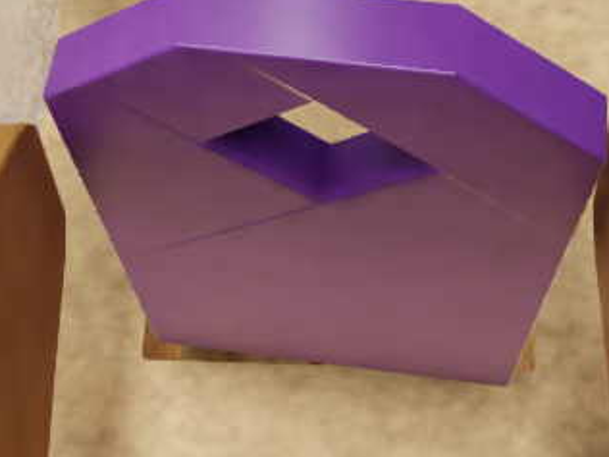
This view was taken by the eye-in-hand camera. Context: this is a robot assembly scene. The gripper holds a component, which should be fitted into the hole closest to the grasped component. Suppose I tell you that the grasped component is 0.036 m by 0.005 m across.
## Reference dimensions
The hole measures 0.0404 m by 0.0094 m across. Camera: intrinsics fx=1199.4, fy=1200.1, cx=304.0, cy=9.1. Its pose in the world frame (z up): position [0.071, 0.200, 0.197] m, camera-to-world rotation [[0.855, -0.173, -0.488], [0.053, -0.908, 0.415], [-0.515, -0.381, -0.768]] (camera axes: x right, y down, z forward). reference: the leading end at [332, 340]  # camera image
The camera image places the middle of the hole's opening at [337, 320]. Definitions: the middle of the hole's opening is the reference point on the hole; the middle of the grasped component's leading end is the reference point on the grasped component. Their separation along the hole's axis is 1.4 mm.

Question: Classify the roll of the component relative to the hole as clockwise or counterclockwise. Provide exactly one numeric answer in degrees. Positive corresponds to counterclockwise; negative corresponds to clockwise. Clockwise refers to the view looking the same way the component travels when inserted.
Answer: -5
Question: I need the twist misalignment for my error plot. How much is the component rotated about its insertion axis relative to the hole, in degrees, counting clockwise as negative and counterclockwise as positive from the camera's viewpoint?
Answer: -5°
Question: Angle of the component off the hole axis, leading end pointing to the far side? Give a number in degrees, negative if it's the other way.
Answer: -1
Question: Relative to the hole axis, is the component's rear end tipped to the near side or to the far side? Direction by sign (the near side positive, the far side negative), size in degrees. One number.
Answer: -1
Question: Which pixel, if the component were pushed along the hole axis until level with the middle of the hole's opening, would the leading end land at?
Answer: [333, 344]
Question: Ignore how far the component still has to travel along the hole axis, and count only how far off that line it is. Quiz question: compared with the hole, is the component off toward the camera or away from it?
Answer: Toward it
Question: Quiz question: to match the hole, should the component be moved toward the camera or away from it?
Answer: Away from it
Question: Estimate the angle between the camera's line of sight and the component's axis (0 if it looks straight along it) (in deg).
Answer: 16
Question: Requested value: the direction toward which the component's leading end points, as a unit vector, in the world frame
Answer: [-0.48, -0.12, -0.87]
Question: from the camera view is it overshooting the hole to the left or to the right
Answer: to the left
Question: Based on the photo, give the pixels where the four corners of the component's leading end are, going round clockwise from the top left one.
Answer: [165, 295], [510, 339], [508, 388], [156, 342]
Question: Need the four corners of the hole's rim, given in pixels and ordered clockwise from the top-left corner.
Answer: [150, 271], [530, 281], [535, 372], [141, 359]
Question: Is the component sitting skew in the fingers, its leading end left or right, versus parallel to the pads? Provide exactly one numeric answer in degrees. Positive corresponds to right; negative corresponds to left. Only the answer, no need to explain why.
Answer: -2
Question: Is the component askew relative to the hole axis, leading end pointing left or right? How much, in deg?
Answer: 1° left
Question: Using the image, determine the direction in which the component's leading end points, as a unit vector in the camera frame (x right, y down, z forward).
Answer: [0.03, 0.52, 0.85]
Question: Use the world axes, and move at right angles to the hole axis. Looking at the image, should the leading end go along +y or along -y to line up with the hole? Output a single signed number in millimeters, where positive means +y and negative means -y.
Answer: 3
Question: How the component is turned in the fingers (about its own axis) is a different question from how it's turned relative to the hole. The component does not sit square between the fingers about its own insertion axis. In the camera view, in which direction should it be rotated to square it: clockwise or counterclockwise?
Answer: Counterclockwise
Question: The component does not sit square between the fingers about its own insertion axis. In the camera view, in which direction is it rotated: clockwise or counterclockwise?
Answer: Clockwise
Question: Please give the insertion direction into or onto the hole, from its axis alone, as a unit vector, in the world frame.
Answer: [-0.47, -0.10, -0.88]
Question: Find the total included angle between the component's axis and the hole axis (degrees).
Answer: 1
